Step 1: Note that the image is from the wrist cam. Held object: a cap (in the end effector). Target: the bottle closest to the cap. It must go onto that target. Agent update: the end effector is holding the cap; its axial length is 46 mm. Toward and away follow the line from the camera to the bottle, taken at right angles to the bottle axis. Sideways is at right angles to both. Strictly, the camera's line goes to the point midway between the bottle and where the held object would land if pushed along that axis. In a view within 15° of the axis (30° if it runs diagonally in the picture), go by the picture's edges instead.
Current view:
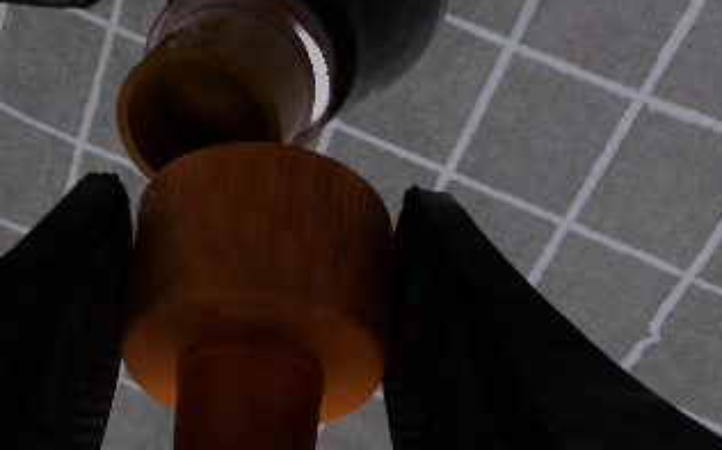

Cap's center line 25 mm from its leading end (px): [245, 413]
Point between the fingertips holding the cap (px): [258, 251]
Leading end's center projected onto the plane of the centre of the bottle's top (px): [297, 163]
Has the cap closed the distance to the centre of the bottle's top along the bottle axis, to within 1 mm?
No
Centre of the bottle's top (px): [196, 129]
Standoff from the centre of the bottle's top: 17 mm
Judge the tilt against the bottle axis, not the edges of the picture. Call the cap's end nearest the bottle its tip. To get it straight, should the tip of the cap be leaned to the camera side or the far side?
Lean it 11° to the far side.
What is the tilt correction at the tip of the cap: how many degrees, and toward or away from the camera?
11° away from the camera
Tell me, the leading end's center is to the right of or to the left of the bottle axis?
Right
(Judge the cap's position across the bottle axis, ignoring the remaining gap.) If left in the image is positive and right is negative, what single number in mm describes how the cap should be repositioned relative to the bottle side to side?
+15 mm
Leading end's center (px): [264, 227]
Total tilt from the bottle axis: 21 deg
